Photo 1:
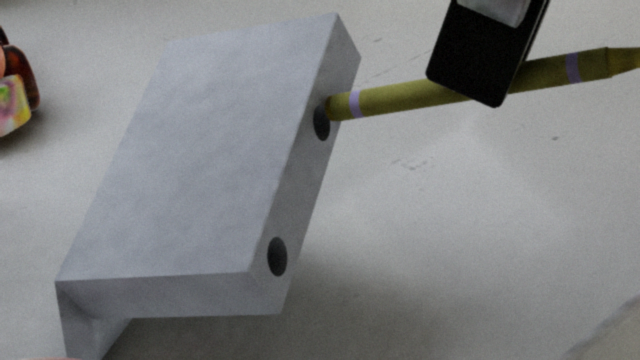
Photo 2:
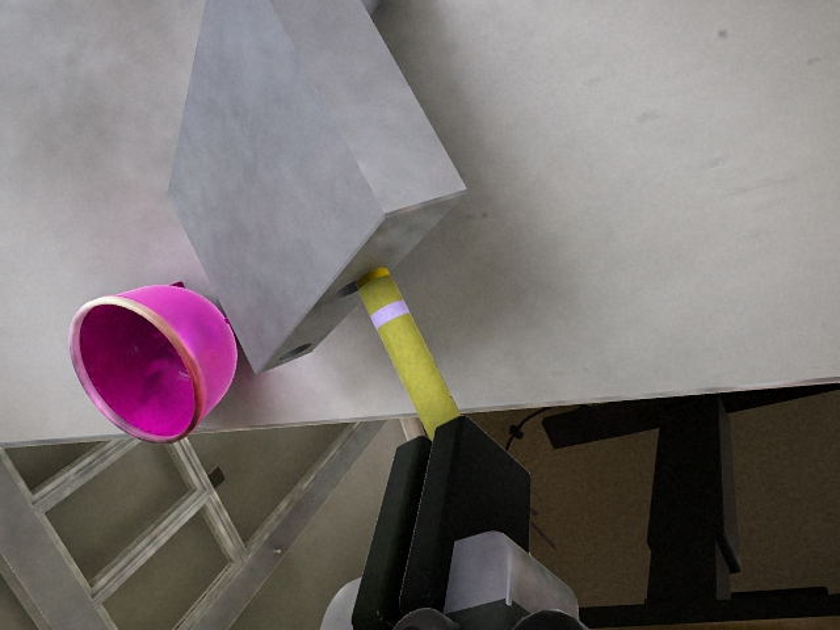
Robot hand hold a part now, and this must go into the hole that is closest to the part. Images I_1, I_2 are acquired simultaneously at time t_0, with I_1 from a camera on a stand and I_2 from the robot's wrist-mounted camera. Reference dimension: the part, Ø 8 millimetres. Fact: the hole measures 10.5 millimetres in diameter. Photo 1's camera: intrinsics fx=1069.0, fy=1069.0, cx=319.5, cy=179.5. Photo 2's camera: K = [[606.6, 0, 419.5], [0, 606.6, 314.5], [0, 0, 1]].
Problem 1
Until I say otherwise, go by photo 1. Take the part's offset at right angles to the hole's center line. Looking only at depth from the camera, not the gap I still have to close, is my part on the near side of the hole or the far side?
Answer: It's on the far side.
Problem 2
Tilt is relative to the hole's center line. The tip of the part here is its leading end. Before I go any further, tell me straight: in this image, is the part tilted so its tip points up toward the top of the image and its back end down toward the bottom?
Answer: No
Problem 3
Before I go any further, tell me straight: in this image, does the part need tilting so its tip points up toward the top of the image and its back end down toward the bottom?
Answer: Yes
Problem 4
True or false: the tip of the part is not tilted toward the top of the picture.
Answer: True
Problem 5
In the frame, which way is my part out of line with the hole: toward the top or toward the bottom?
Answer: top
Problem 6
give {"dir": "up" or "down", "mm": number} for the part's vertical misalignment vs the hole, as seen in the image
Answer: {"dir": "up", "mm": 3.6}
